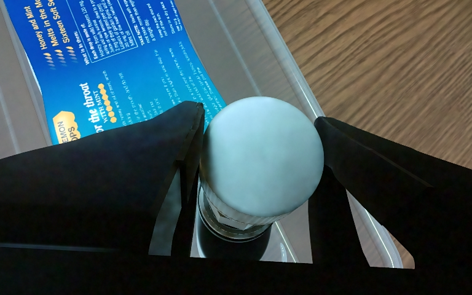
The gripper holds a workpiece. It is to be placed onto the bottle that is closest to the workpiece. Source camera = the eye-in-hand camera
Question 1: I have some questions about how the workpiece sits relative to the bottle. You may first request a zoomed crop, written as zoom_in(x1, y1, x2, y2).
zoom_in(170, 60, 370, 260)
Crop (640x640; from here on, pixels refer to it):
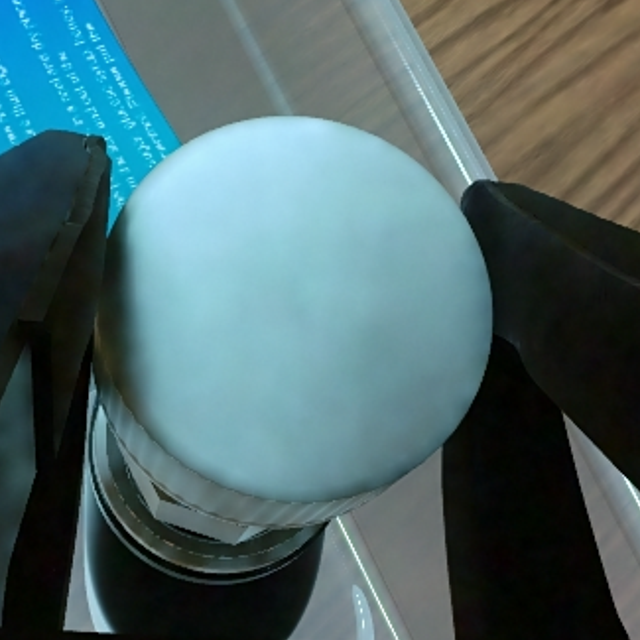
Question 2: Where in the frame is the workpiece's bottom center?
[270, 347]
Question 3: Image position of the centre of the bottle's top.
[236, 411]
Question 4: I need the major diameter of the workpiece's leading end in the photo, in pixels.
358
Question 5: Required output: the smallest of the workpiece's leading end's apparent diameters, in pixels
343
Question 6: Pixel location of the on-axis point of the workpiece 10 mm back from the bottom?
[287, 317]
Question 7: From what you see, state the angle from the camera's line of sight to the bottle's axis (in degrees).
14.7
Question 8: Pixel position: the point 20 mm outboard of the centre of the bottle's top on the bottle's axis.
[259, 359]
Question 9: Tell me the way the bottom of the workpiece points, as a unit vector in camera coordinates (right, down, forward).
[-0.08, 0.28, 0.96]
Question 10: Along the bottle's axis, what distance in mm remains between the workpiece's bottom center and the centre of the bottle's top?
Hard to tell from nearly end-on: roughly 17 to 32 mm. A side view would settle it.
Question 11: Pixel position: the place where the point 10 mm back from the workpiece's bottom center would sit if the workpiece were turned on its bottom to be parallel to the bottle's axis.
[287, 311]
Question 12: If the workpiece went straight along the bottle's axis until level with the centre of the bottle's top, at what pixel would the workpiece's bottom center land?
[234, 426]
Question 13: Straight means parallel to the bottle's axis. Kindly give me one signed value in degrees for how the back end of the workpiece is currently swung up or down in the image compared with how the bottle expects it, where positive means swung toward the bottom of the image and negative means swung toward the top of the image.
+3.1°
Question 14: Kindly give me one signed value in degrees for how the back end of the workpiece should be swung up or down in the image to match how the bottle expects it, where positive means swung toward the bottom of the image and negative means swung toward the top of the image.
-3.1°
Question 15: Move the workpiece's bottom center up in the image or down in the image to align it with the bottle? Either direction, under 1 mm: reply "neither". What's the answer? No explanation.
up
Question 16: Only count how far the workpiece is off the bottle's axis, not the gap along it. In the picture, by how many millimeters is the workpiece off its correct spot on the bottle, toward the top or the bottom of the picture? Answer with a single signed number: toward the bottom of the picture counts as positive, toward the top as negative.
+1.6 mm
